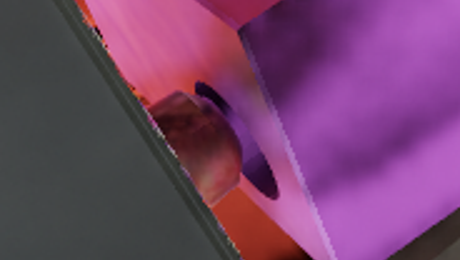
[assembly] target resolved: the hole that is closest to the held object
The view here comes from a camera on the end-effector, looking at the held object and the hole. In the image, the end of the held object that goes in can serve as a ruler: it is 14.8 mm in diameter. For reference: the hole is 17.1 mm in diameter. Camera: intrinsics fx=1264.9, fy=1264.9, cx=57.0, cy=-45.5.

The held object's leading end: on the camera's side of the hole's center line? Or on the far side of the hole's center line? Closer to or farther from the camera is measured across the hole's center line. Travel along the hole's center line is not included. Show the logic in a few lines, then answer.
Leading end at (227, 123), hole at (235, 140)
Gap along the axis ≈ 0.1 mm
Pushed straight in, it lands at (228, 122)
Its miss has a component of 3.8 px towards the camera
Scale that way ≈ 1.82 px/mm
Offset = 3.8 / 1.82 = 2.1 mm
Answer: camera's side
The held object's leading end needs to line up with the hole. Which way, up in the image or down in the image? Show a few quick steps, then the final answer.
Leading end at (227, 123), hole at (235, 140)
Gap along the axis ≈ 0.1 mm
Pushed straight in, it lands at (228, 122)
Its miss has a component of 18.6 px up in the image
Scale that way ≈ 8.41 px/mm
Offset = 18.6 / 8.41 = 2.2 mm
Answer: down
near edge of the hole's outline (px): (249, 131)
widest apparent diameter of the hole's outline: 143 px
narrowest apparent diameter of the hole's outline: 31 px
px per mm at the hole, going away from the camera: 1.8
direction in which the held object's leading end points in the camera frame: [0.84, -0.52, 0.16]
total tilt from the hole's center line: 1°
